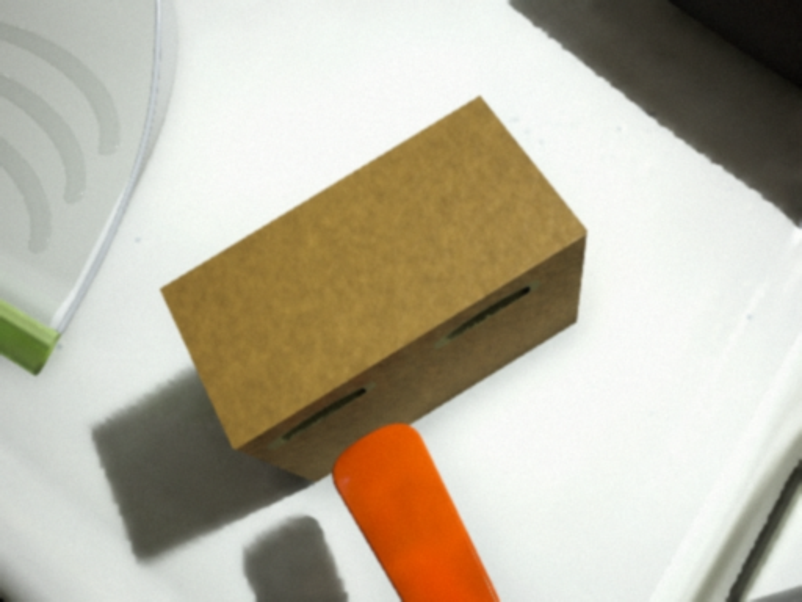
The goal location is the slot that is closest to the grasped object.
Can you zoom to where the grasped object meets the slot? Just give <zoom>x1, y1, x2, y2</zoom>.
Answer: <zoom>240, 212, 630, 602</zoom>
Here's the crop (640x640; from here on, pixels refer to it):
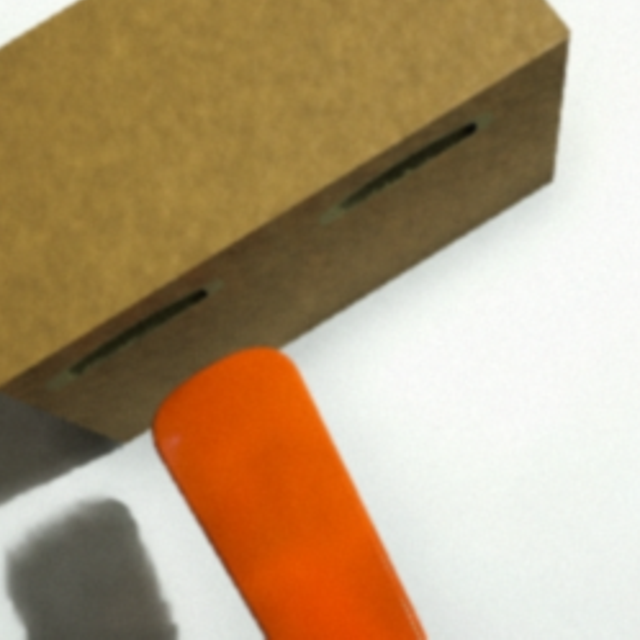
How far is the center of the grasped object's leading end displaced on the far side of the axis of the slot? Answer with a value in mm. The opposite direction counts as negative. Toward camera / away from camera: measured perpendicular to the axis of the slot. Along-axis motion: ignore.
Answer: 3
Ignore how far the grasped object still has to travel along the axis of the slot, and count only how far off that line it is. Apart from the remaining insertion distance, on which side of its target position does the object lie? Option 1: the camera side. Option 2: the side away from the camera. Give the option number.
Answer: 2
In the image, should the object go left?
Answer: Yes
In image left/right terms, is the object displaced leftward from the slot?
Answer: No
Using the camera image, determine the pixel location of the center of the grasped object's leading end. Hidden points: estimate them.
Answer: (205, 368)
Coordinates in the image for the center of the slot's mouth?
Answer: (133, 333)
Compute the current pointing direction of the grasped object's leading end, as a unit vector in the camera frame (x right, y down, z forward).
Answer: [-0.47, -0.79, 0.39]
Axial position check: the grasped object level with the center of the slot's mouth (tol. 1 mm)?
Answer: No
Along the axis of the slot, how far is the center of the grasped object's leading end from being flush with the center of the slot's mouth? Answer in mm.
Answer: 9 mm
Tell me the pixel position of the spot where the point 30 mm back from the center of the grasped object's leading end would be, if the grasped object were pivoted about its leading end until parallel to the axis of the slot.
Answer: (312, 562)
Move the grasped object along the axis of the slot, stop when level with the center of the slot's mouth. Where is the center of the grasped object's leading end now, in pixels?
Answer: (177, 317)
